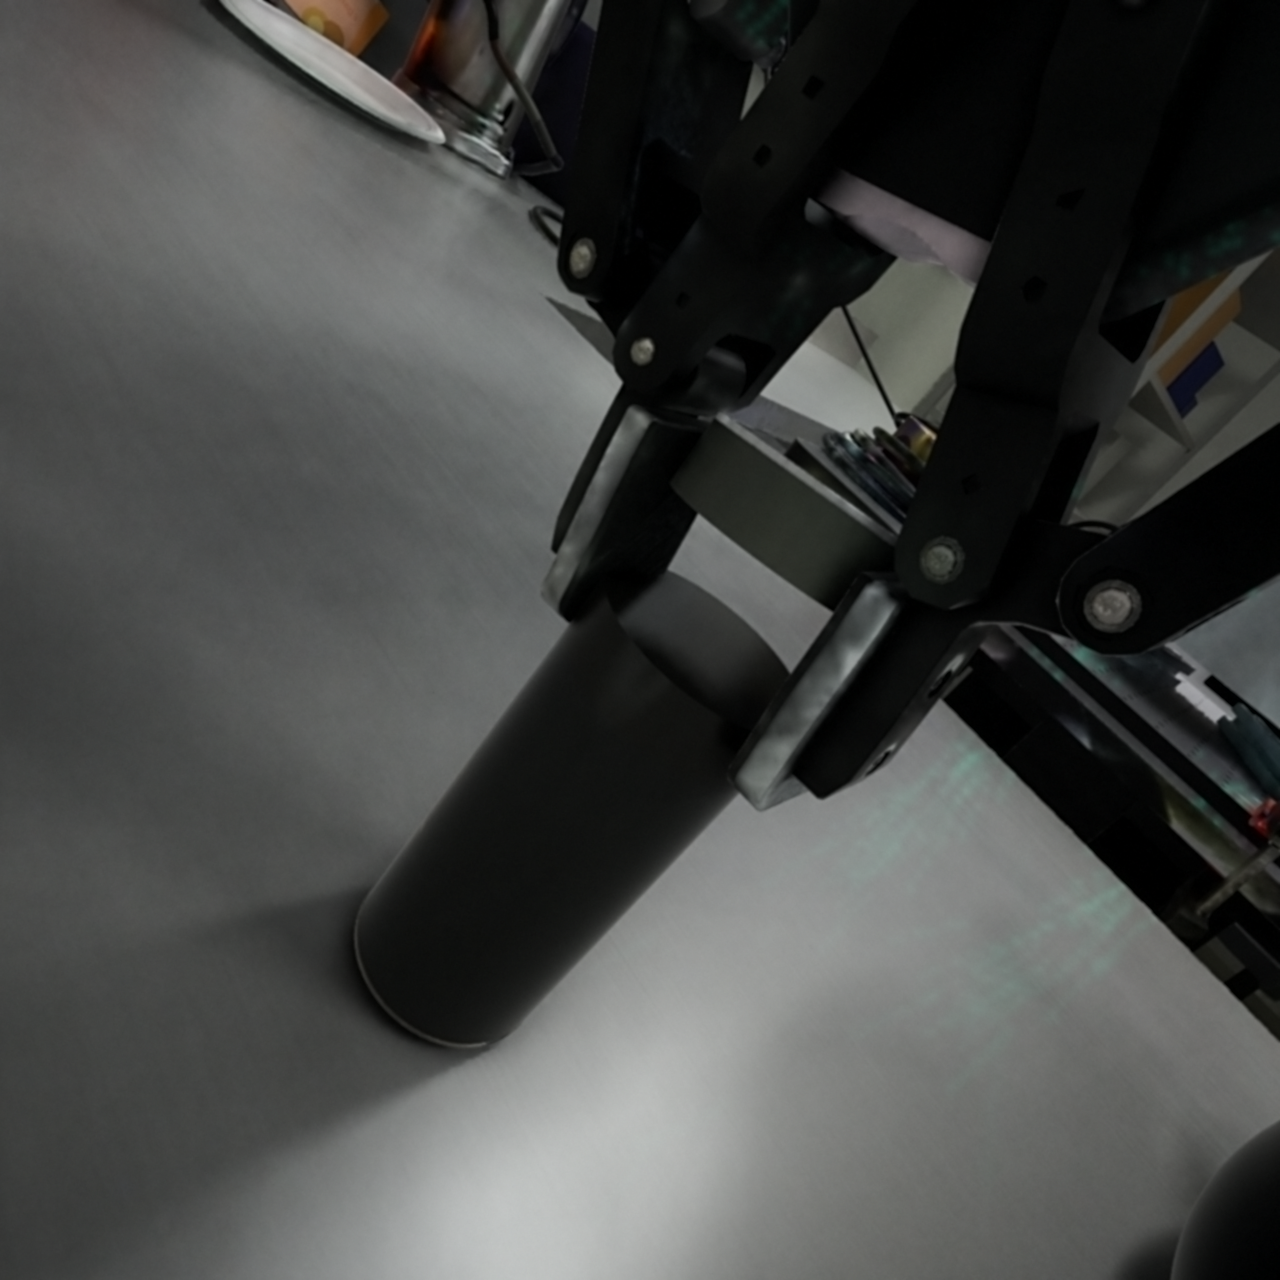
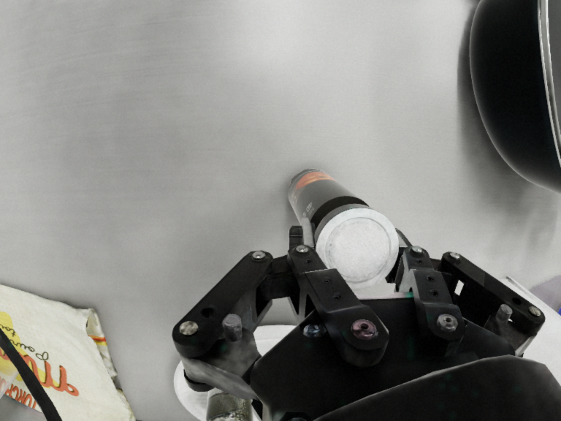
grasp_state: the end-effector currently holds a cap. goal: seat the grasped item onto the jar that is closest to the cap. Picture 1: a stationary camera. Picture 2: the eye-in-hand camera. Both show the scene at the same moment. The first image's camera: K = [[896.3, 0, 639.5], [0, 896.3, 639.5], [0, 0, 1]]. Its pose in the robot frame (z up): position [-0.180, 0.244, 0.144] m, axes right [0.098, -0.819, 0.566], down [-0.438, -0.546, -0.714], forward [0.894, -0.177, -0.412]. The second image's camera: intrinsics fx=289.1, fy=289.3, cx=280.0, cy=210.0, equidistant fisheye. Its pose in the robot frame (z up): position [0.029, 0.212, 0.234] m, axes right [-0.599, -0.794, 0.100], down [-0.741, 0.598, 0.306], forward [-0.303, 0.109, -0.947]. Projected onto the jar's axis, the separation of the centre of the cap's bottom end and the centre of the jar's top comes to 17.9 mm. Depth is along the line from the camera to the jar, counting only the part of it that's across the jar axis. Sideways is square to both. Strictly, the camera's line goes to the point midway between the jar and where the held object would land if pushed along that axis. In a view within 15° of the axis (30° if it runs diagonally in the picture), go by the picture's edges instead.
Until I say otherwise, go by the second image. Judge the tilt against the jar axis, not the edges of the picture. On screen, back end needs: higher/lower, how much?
Lower, 8°
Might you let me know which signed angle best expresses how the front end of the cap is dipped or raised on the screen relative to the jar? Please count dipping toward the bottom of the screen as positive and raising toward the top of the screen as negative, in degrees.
+8°
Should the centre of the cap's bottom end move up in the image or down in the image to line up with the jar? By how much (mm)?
down, 0.3 mm
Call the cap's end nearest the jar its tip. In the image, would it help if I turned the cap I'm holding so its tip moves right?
No
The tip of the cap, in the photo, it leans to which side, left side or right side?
right
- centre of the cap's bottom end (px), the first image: [776, 557]
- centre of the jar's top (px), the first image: [708, 643]
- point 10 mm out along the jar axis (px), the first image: [746, 597]
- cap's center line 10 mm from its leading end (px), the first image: [816, 504]
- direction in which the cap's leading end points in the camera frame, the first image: [-0.57, 0.79, 0.25]
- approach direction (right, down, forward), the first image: [-0.57, 0.71, 0.41]
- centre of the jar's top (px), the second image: [343, 230]
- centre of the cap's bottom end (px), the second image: [352, 243]
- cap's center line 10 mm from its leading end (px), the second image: [357, 249]
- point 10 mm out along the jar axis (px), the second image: [348, 237]
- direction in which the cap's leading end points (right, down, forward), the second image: [0.02, -0.17, 0.98]
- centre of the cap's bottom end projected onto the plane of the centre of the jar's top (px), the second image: [342, 230]
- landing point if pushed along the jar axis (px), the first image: [707, 640]
